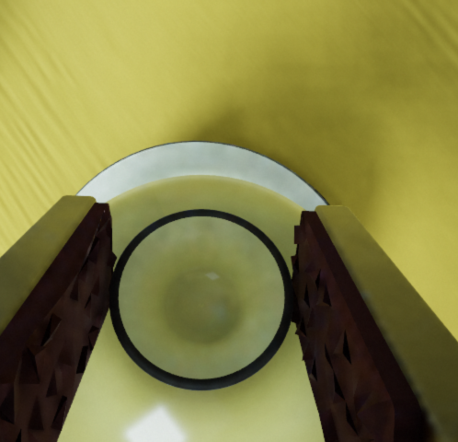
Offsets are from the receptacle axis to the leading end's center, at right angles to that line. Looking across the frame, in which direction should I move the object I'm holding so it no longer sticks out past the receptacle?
To the left.

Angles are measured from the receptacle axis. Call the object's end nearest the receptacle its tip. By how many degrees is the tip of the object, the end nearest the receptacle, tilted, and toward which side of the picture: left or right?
8° to the left

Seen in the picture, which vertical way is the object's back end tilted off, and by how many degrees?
Up, 24°

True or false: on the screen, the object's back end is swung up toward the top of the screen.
True
